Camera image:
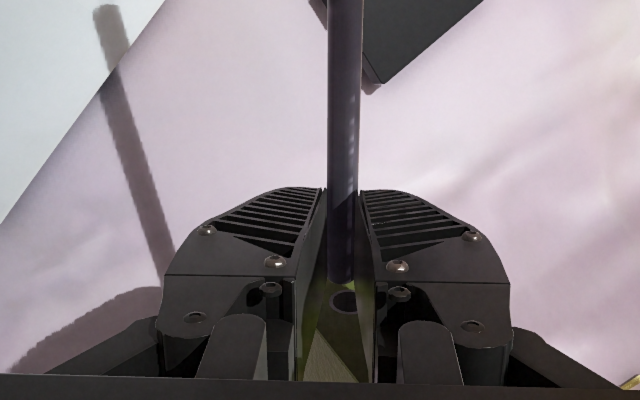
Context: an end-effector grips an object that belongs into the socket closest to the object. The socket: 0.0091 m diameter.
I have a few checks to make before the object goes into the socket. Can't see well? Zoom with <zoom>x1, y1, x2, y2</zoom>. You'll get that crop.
<zoom>250, 170, 410, 330</zoom>
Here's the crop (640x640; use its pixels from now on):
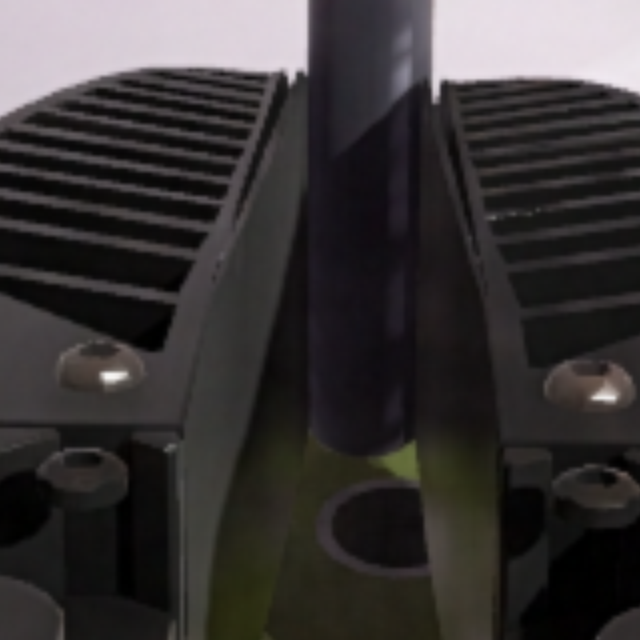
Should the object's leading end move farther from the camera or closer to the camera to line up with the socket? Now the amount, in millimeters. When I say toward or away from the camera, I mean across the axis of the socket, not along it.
3.9 mm closer
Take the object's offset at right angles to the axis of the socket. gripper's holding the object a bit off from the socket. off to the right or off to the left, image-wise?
to the left
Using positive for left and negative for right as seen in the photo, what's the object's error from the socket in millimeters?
+2.4 mm
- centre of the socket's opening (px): [398, 526]
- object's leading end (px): [363, 432]
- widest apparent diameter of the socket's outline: 134 px
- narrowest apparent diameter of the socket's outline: 81 px
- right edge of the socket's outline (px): [466, 527]
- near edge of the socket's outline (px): [397, 568]
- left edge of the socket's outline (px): [329, 524]
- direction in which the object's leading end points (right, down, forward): [0.00, 0.89, 0.45]
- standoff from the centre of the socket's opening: 5.0 mm
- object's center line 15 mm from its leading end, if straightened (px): [365, 243]
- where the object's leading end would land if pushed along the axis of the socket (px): [363, 491]
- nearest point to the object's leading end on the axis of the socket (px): [399, 466]
